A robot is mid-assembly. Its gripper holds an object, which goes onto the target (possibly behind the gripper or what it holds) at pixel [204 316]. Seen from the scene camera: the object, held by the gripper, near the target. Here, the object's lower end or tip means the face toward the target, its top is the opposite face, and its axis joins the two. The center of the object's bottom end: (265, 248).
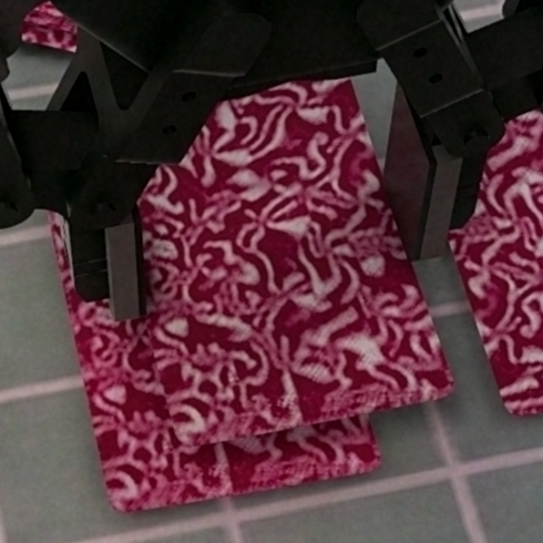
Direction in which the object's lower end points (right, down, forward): [0.01, 0.49, 0.87]
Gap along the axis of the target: 18.0 mm
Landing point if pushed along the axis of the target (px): (261, 294)

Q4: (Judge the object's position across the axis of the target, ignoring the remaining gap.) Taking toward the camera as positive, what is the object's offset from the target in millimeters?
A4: -6.5 mm

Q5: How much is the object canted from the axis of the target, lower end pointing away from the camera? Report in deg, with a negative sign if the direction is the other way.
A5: 0
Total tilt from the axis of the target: 1 deg
